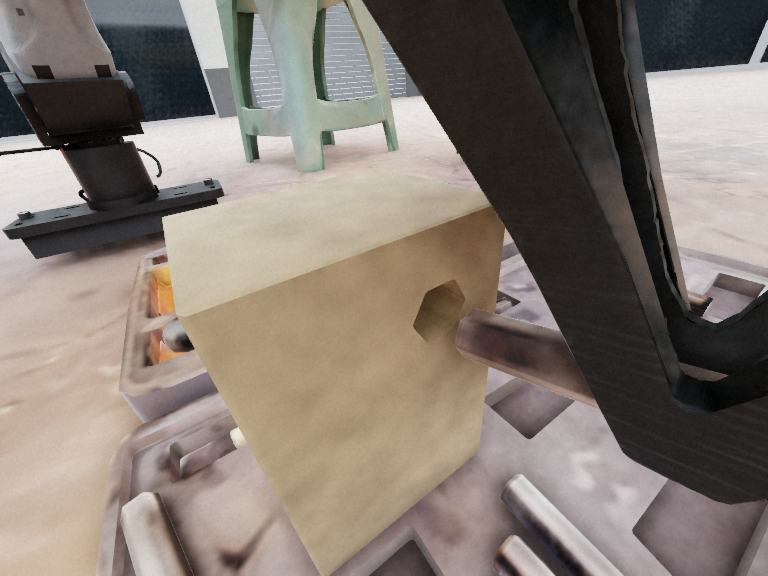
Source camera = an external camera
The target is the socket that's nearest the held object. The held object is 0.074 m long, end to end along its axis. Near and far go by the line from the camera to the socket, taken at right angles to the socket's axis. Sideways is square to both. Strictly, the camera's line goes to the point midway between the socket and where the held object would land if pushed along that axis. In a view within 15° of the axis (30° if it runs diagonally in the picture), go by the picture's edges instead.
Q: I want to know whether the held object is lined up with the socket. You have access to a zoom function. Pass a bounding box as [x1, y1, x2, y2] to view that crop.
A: [340, 230, 600, 490]
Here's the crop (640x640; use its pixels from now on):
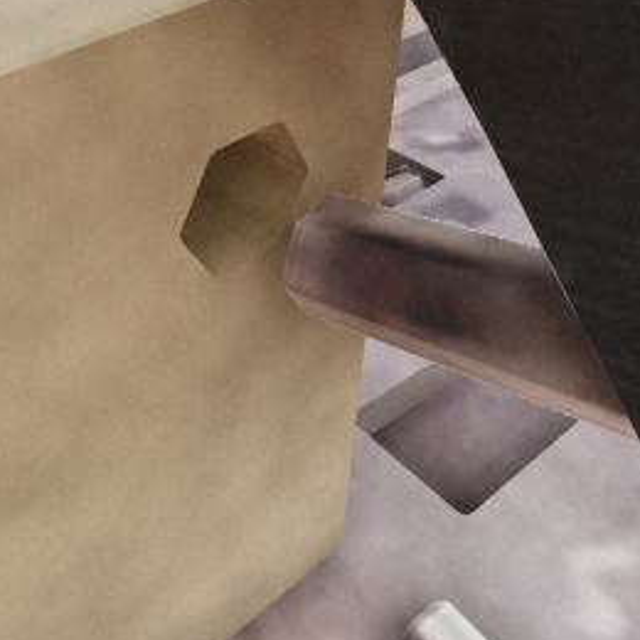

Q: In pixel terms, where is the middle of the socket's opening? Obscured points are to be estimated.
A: (247, 201)

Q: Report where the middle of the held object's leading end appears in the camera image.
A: (310, 249)

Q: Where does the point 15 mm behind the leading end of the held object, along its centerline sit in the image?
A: (480, 305)

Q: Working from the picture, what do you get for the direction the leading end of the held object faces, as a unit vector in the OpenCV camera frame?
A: [-0.71, -0.20, 0.67]

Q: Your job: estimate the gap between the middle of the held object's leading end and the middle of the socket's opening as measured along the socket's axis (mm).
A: 3 mm

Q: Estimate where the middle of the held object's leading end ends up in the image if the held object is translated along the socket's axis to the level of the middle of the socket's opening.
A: (282, 231)

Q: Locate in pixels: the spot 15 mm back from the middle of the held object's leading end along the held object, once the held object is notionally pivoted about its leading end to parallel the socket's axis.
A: (454, 347)

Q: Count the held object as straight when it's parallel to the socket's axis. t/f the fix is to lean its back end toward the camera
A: true

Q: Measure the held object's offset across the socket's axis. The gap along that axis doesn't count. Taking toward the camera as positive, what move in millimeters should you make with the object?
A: 7 mm

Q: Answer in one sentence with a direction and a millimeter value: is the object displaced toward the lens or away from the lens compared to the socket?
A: It is displaced 7 mm away from the lens.

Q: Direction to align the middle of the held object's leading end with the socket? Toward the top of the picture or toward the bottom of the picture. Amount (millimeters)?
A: 0 mm
